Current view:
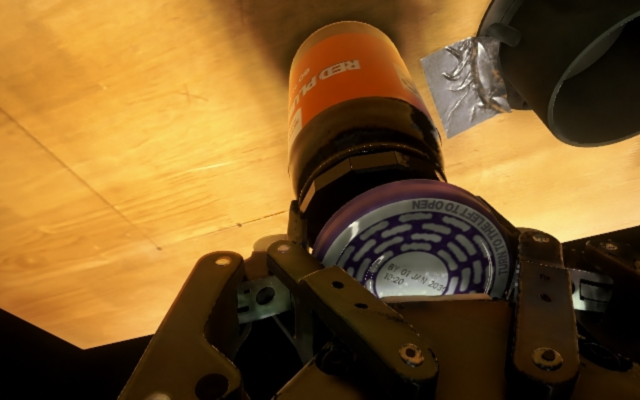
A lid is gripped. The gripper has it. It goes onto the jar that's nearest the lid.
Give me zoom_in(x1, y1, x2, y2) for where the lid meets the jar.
zoom_in(270, 70, 580, 380)
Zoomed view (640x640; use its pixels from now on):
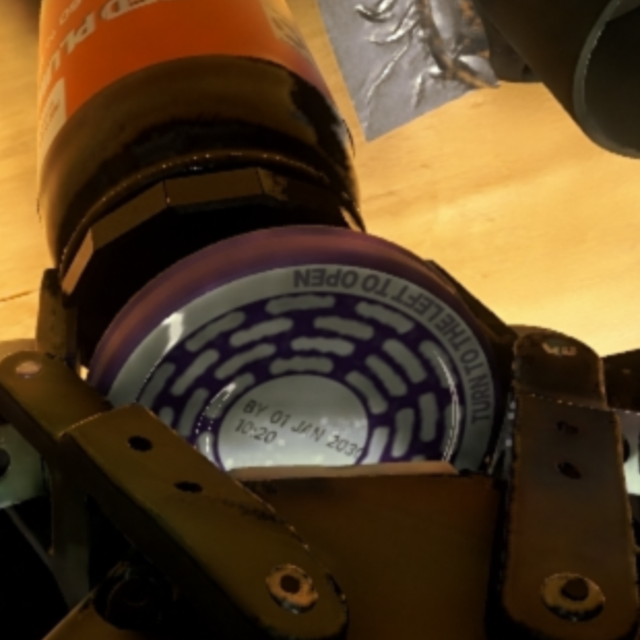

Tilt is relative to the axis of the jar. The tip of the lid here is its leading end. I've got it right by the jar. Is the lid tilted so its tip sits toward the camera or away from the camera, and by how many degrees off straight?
Tip away from the camera, 19°

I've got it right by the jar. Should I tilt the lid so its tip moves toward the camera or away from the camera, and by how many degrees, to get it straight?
Tip toward the camera, 19°

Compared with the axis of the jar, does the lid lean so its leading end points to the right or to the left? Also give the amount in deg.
5° left

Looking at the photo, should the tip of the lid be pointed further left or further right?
It should be pointed further right.
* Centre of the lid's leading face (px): (280, 409)
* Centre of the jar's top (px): (221, 316)
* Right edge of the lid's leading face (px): (481, 358)
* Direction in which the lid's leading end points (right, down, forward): [-0.03, -0.43, 0.90]
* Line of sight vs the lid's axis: 39°
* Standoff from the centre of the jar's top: 22.6 mm
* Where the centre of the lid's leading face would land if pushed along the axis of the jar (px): (254, 309)
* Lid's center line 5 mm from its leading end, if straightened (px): (287, 434)
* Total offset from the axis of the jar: 6.4 mm
